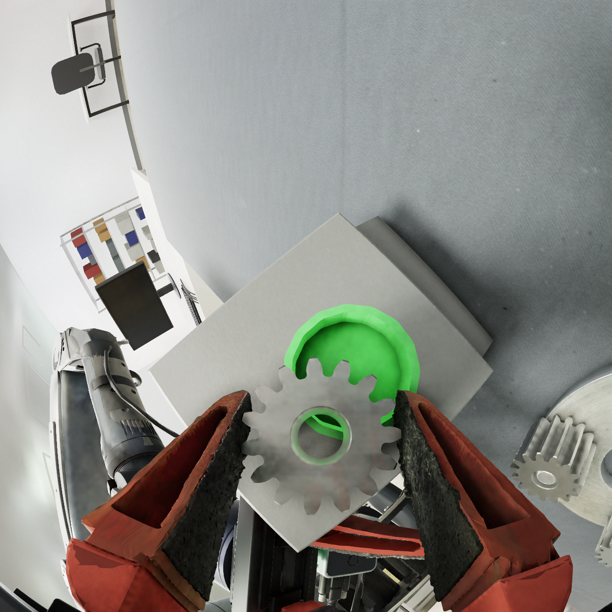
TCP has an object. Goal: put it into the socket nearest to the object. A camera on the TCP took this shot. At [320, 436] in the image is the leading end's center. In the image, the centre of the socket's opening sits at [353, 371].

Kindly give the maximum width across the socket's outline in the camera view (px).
120 px

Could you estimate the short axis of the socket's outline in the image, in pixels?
119 px

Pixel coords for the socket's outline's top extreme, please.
[351, 311]

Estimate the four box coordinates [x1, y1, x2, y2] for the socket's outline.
[292, 312, 412, 432]

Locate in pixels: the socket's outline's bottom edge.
[353, 432]

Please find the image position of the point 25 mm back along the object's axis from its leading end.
[320, 436]

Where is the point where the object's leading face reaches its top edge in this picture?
[320, 375]

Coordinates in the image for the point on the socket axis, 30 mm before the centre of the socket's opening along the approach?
[366, 363]

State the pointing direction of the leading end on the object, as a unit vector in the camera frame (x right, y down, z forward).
[0.05, 0.41, 0.91]

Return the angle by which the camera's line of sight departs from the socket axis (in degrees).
7.6 deg

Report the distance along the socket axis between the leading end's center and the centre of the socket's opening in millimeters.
Hard to tell when looking along the axis: about 1 to 13 mm. A side view would help.

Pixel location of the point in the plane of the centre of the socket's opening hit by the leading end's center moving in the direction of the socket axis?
[320, 434]

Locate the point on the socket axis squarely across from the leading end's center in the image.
[354, 370]

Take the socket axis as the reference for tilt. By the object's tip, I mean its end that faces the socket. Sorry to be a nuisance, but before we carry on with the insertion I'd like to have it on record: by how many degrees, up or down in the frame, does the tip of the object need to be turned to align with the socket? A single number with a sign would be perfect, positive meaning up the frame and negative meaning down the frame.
+8.2°

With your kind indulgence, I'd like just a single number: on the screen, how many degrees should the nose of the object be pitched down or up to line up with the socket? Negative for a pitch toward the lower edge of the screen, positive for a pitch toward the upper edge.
+8.2°

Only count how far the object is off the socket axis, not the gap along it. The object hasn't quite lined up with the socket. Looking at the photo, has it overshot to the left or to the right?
It has overshot to the left.

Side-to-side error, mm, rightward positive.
-11.6 mm

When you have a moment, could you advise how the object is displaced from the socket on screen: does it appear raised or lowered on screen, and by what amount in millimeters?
Lowered, 22.2 mm

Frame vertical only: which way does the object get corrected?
Toward the top
